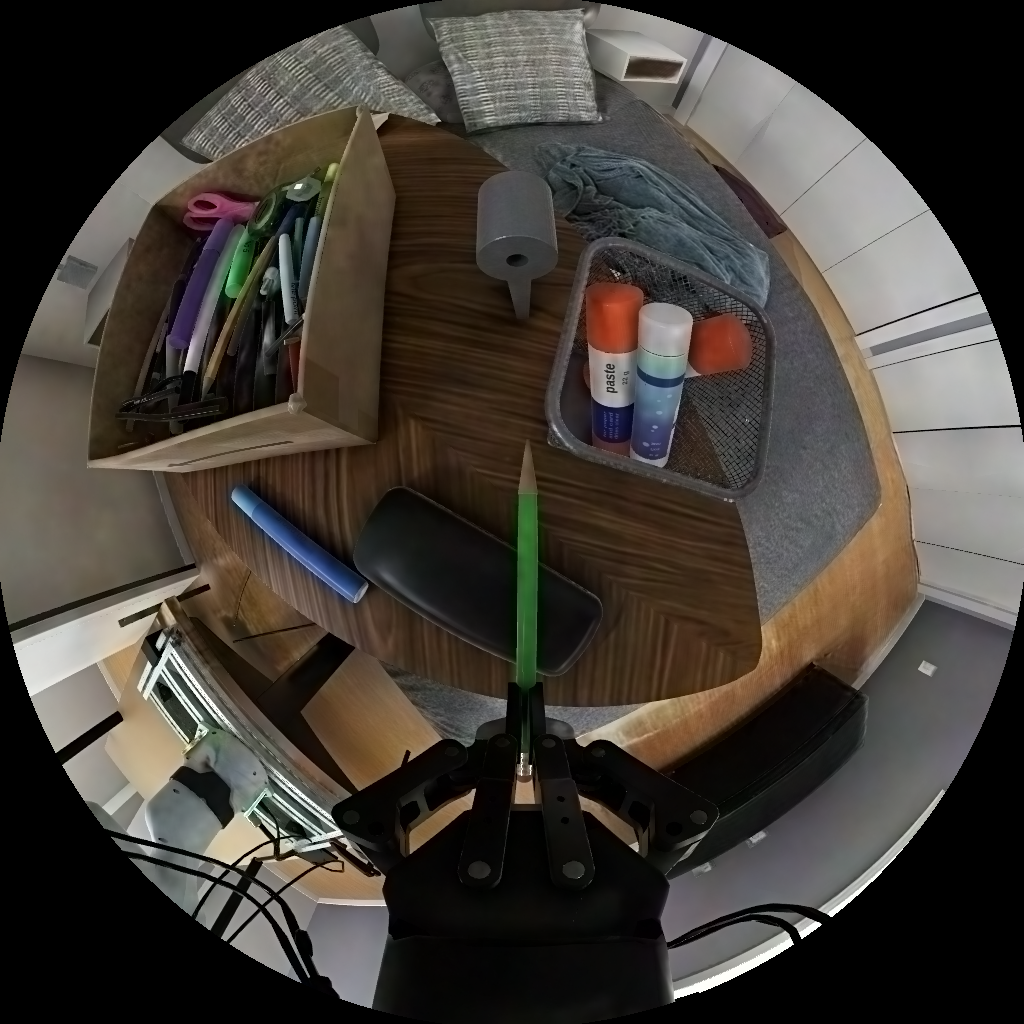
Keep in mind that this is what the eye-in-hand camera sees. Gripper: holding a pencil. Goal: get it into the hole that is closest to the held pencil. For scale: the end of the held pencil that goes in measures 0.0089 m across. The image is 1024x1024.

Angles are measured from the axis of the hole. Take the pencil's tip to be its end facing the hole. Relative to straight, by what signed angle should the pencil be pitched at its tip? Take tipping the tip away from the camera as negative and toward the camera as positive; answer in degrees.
+4°
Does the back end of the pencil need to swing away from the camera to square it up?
Yes
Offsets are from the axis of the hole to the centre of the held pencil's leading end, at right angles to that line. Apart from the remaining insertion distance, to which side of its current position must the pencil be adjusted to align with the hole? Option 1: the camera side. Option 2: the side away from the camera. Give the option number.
1
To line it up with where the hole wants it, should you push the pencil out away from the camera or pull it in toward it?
Pull in
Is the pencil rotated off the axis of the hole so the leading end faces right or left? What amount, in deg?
Right, 1 degree
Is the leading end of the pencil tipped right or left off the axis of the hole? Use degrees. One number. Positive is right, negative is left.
1
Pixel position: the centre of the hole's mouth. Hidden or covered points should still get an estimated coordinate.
(517, 260)
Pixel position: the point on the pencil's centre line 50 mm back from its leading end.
(527, 549)
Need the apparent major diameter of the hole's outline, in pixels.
23 px
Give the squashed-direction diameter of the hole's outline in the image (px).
12 px
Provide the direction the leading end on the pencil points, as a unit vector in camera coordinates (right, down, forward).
[0.00, -1.00, 0.00]
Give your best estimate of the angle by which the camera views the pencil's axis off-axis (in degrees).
78 degrees
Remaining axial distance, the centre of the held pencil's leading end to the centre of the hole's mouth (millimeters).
95.7 mm
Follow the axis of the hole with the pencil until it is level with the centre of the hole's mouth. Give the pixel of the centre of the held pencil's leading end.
(522, 264)
